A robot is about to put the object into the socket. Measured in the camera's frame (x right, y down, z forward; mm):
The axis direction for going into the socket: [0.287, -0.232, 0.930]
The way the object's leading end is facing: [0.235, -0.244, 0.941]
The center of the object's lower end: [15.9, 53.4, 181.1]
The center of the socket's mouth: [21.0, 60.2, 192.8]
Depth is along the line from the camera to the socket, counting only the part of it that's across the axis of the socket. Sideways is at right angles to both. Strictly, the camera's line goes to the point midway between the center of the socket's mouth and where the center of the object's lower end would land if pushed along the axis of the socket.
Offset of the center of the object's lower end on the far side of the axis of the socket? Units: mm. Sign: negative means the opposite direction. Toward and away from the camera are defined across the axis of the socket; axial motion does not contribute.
-8.4
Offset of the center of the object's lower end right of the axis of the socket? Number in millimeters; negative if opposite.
-4.8
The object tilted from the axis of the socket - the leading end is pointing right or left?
left
